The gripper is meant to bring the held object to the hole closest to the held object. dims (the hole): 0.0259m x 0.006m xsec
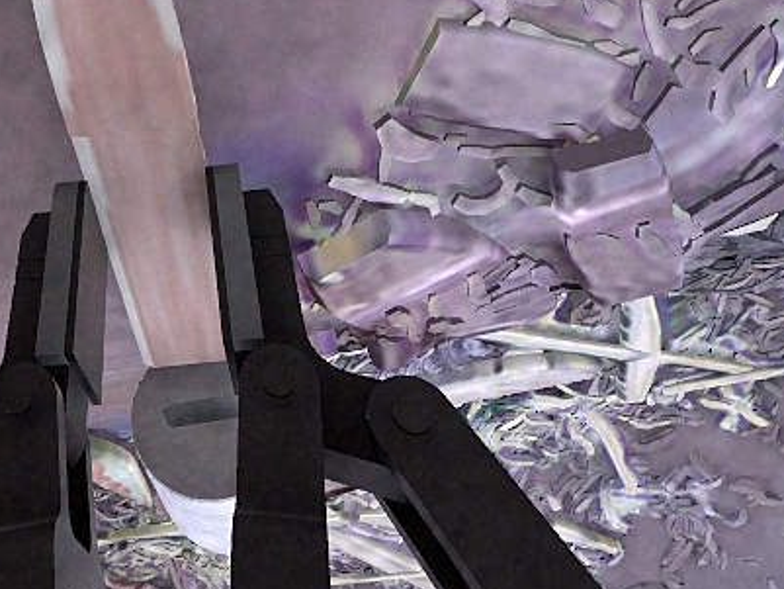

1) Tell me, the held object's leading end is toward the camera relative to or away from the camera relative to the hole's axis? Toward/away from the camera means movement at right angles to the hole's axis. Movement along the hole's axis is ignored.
away
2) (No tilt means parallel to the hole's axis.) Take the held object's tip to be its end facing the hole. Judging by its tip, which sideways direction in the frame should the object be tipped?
Right
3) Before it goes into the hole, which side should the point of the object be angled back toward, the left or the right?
It should be angled back toward the right.
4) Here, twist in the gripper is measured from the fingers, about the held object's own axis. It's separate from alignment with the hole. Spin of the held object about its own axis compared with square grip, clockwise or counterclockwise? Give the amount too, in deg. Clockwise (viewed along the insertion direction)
counterclockwise, 1.0°
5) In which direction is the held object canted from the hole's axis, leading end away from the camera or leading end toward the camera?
toward
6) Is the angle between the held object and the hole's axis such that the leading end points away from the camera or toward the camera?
toward
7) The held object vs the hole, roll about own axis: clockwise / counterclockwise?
clockwise
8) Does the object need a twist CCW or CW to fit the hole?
It needs a 2.4° twist CCW.
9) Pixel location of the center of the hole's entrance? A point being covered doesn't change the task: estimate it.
(210, 409)
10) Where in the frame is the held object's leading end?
(193, 354)
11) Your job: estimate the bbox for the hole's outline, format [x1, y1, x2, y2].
[161, 392, 261, 427]
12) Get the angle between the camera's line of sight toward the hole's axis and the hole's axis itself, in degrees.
27.9°
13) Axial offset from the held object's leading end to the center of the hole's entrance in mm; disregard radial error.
18.8 mm
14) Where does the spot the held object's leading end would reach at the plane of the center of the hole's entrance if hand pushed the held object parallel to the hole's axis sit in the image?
(207, 392)
